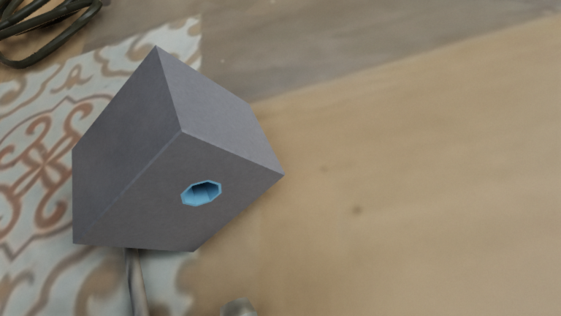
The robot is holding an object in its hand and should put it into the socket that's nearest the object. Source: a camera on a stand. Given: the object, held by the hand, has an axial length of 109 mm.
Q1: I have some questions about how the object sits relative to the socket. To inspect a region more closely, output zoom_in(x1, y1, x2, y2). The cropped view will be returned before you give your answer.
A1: zoom_in(130, 126, 320, 316)
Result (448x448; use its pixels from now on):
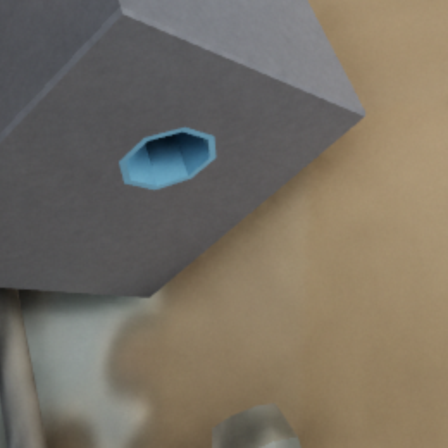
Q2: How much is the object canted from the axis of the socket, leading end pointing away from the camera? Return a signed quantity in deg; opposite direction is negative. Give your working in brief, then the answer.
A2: If it were straight, the object would be seen about 75° from end-on
It's seen about 78° from end-on
Its rear end leans 78 - 75 = 3° further from the camera, so its leading end points nearer to the camera
So: -3
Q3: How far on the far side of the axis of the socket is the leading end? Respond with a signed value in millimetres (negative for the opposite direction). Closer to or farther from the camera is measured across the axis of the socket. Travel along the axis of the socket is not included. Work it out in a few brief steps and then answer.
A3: Leading end at [244, 418], socket at [169, 159]
Gap along the axis ≈ 30.9 mm
Pushed straight in, it lands at [177, 198]
Its miss has a component of 39.3 px further from the camera
Scale that way ≈ 4.02 px/mm
Offset = 39.3 / 4.02 = 9.8 mm
So: 9.8
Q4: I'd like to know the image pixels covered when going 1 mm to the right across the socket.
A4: 8.0
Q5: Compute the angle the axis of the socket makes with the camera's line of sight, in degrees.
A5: 56°
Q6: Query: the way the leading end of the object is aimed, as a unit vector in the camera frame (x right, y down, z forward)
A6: [-0.38, -0.76, 0.53]
